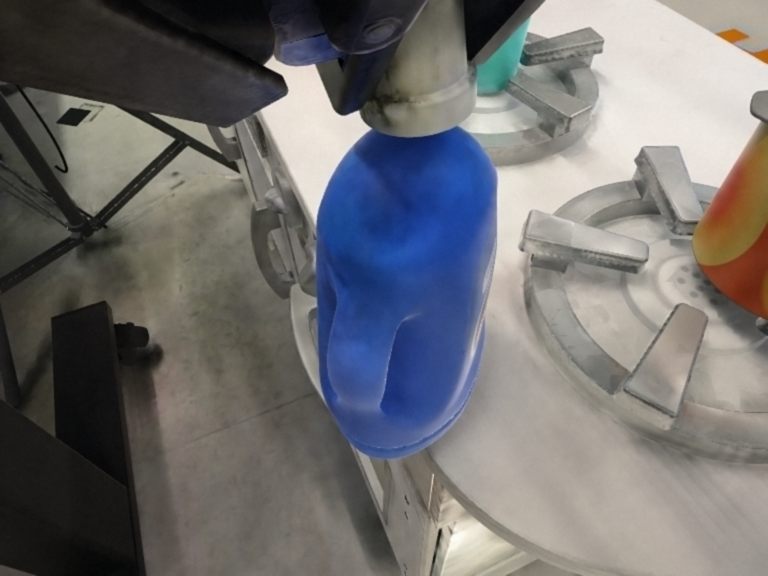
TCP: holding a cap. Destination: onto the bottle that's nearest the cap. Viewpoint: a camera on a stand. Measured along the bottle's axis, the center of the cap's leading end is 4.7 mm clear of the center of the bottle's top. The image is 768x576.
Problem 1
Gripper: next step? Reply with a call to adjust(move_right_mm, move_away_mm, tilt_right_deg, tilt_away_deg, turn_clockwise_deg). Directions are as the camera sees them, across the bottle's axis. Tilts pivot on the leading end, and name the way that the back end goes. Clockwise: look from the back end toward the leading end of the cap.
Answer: adjust(-2.1, -6.2, 5, -2, 0)
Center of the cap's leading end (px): (417, 104)
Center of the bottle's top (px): (406, 140)
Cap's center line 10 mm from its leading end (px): (413, 59)
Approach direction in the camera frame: [0.03, 0.62, 0.78]
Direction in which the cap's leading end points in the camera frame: [0.12, 0.65, 0.75]
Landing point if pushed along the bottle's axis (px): (416, 123)
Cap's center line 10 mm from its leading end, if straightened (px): (418, 60)
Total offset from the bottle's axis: 7 mm
